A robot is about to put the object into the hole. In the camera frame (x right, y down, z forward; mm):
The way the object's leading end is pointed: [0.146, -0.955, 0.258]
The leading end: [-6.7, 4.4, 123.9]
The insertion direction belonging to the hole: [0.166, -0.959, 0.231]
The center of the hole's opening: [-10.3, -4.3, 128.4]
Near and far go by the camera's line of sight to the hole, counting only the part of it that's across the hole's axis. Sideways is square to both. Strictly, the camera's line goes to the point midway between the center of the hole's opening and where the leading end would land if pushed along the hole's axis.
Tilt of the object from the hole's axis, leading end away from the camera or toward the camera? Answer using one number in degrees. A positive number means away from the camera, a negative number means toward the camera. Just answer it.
1.7

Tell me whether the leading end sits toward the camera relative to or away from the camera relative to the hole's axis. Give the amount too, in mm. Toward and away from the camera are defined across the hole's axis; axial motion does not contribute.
2.9 mm toward

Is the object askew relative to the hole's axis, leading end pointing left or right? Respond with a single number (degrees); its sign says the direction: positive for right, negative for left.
-0.9

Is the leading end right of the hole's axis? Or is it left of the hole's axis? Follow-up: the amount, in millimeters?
4.8 mm right
